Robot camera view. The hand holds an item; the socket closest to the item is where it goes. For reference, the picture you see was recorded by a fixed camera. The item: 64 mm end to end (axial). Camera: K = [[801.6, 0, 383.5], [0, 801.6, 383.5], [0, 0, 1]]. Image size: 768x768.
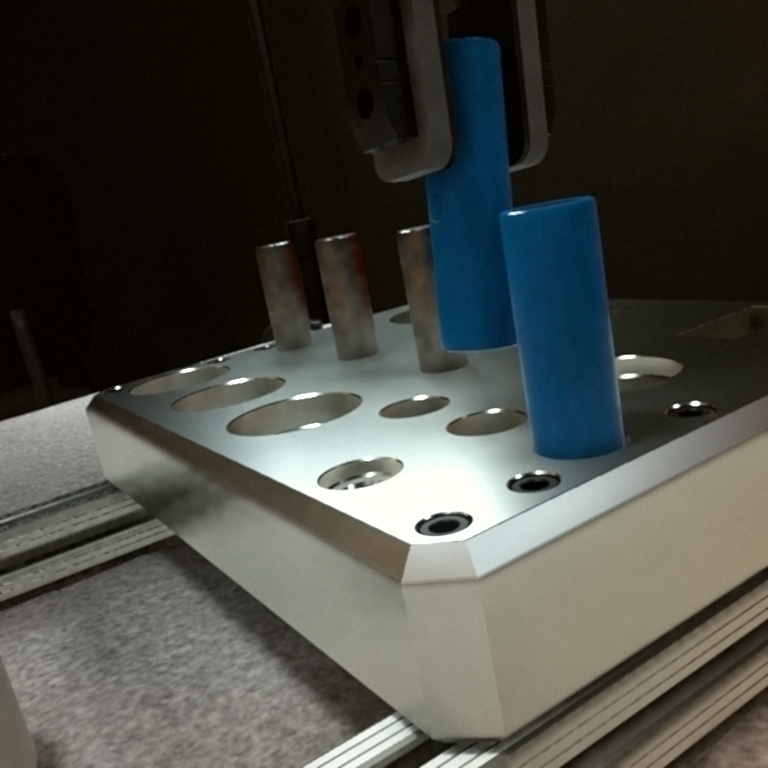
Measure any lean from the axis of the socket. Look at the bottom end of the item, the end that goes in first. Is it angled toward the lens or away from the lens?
toward
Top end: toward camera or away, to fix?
toward
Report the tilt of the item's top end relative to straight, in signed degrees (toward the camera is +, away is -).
-4.9°
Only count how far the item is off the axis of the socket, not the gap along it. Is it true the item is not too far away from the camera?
Yes
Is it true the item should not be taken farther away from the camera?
No
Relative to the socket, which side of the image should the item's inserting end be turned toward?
Right
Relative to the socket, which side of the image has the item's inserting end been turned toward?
Left
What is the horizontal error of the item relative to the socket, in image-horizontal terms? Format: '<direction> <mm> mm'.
right 1.9 mm
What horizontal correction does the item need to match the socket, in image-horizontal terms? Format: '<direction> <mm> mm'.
left 1.9 mm
